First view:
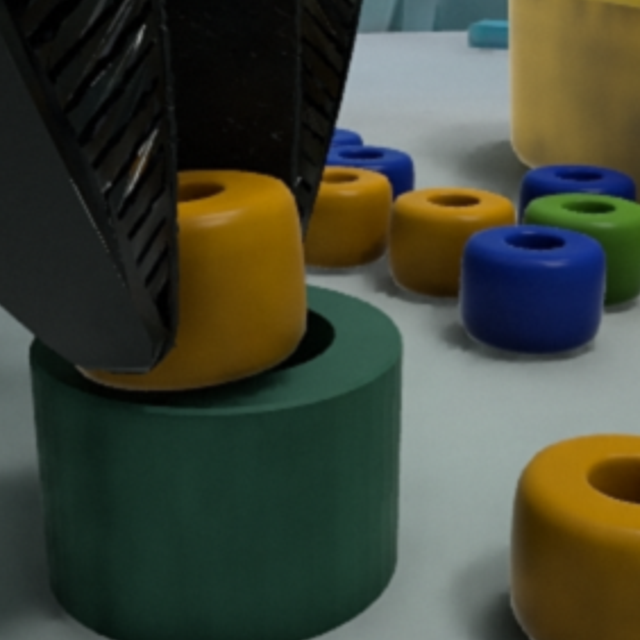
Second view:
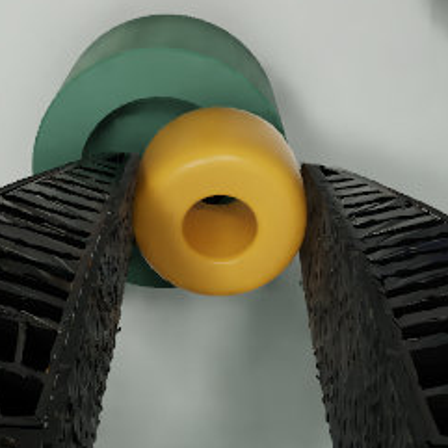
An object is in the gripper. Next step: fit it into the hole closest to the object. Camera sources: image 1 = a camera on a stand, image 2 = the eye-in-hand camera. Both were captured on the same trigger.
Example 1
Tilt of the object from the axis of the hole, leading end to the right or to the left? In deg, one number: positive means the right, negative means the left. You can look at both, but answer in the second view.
0
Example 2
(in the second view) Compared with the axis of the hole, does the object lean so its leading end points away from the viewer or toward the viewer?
toward
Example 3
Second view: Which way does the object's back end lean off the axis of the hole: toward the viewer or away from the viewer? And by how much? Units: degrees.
away, 5°
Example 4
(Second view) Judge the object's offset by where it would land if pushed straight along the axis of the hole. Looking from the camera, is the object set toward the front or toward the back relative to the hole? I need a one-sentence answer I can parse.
It is set toward the front.
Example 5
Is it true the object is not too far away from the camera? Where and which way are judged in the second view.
Yes
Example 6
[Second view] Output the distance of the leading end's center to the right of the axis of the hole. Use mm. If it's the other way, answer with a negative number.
10
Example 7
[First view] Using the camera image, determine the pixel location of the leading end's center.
[190, 352]
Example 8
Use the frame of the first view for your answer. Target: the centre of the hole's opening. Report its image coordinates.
[219, 333]
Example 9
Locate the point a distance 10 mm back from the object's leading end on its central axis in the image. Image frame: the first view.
[180, 270]
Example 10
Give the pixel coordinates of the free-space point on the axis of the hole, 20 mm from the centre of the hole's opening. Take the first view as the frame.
[214, 176]
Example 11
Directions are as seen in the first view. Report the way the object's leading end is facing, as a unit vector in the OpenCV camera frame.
[0.07, 0.95, 0.30]
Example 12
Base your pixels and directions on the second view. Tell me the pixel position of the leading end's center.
[217, 174]
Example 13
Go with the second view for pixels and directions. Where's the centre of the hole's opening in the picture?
[161, 175]
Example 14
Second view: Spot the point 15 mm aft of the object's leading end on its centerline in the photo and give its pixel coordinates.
[219, 216]
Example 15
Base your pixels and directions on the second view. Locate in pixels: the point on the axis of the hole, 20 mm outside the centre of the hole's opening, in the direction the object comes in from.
[155, 223]
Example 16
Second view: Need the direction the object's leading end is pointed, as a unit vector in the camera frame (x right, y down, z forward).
[-0.01, -0.44, 0.90]
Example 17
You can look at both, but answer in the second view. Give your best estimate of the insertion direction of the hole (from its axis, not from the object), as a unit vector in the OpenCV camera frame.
[-0.01, -0.36, 0.93]
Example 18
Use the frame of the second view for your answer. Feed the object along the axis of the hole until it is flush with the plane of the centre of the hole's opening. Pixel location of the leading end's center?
[217, 172]
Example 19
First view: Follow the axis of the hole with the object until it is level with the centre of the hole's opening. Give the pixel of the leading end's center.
[191, 362]
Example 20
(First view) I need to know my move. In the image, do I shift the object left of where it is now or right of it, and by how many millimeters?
Right of it, 3 mm
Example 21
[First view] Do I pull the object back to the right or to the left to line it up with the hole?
right
